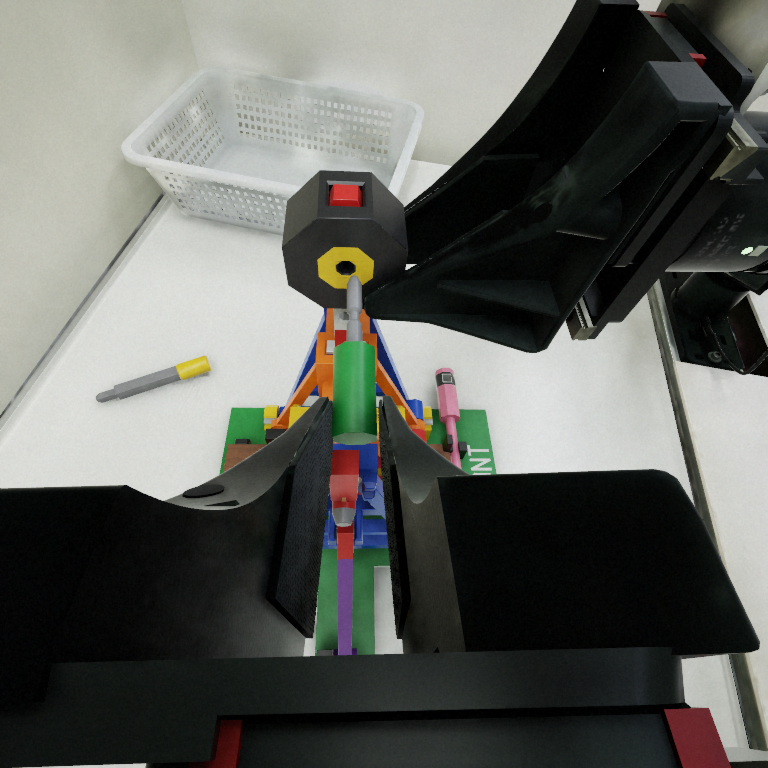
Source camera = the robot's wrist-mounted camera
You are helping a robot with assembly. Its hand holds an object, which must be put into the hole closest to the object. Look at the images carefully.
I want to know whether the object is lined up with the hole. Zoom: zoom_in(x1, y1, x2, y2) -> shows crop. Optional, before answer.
zoom_in(310, 260, 420, 370)
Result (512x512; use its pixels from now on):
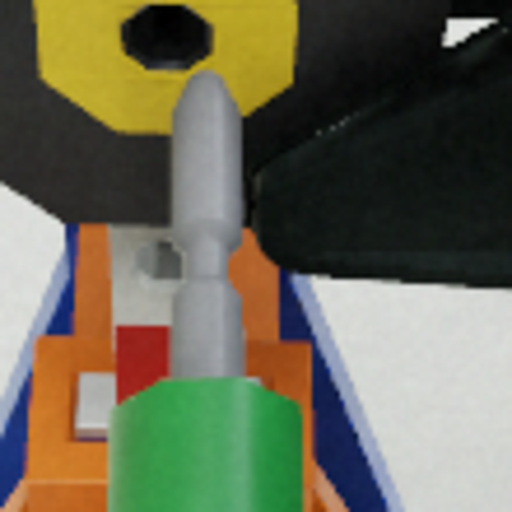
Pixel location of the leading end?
(206, 78)
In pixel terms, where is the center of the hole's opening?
(167, 41)
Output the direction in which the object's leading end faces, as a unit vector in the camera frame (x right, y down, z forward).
[-0.03, -0.92, 0.40]
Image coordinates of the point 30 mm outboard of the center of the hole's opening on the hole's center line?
(168, 316)
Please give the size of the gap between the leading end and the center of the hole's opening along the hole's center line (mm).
2.9
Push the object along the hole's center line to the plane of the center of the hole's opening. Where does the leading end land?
(205, 54)
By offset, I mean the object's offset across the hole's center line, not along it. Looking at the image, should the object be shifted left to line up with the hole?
Yes
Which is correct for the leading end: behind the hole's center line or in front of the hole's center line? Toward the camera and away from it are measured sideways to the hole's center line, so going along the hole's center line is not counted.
Behind
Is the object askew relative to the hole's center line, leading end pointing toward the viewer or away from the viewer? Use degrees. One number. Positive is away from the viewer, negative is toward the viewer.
-8
